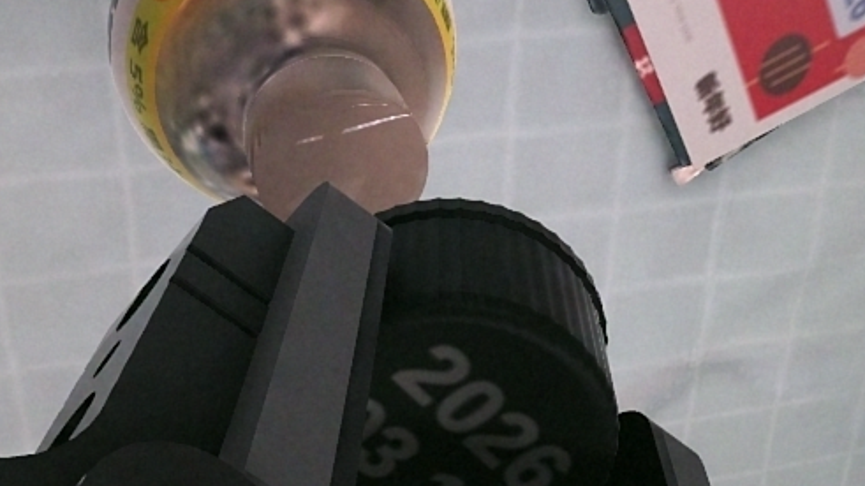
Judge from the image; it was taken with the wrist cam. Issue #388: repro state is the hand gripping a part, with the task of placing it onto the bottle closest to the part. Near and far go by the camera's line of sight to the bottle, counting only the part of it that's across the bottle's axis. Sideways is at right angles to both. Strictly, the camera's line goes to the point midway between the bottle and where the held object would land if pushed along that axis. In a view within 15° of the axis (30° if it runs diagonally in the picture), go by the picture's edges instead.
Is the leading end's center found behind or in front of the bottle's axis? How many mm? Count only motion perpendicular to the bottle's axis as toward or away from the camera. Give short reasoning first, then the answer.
Leading end at x=449, y=333, bottle at x=343, y=171
Gap along the axis ≈ 46.4 mm
Pushed straight on, it lands at x=360, y=148
Its miss has a component of 13.7 px toward the viewer
Scale that way ≈ 6.33 px/mm
Offset = 13.7 / 6.33 = 2.2 mm
Final answer: 2.2 mm in front
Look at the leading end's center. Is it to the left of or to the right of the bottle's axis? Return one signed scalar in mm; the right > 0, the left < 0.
+3.5
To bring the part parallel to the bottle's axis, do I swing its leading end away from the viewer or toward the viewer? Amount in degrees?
6° toward
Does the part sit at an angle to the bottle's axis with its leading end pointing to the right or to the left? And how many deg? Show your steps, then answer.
Leading end at x=449, y=333
10 mm back along its center line: x=448, y=397
If it were straight, that would be at x=479, y=395
The difference has a component of 28.5 px to the left
At about 11.09 px/mm, that's 28.5 / 11.09 = 2.6 mm
Its rear end leans asin(2.6 / 10) = 15° that way, so its leading end points to the right
Final answer: 15° right
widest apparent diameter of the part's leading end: 308 px
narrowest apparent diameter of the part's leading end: 257 px
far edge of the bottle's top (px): x=375, y=240
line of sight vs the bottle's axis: 27°
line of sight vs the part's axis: 34°
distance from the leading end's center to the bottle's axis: 4.1 mm
